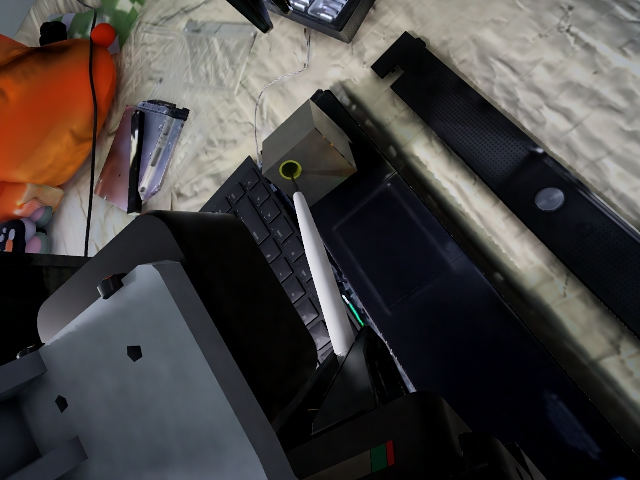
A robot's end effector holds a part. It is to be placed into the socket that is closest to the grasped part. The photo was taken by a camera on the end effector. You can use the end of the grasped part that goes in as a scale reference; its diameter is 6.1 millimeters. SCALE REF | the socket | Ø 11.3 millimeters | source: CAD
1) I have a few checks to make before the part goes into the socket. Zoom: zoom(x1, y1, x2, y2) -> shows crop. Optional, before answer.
zoom(230, 130, 330, 230)
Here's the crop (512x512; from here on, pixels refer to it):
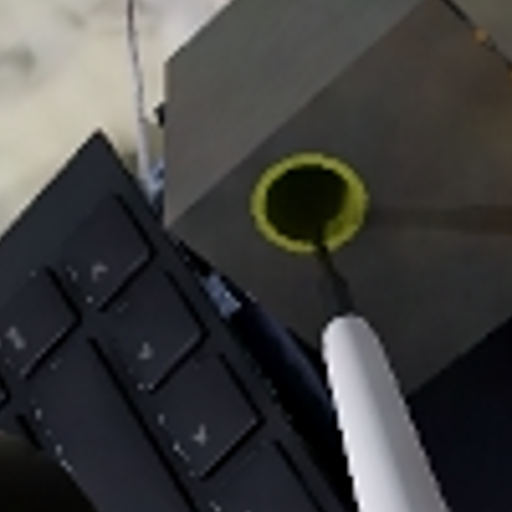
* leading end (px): (312, 223)
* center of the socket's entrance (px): (309, 204)
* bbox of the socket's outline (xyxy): [264, 164, 355, 243]
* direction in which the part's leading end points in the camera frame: [-0.25, -0.76, 0.59]
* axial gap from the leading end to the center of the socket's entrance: 1.6 mm
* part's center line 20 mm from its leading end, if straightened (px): (321, 319)
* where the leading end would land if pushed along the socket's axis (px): (312, 216)

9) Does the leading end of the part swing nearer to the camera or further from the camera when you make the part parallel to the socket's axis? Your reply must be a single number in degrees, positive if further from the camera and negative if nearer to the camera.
9

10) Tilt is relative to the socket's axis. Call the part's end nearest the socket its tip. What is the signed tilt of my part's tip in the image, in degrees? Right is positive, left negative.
-8°

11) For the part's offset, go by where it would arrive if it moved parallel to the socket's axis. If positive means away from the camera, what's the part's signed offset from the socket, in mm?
+1.7 mm
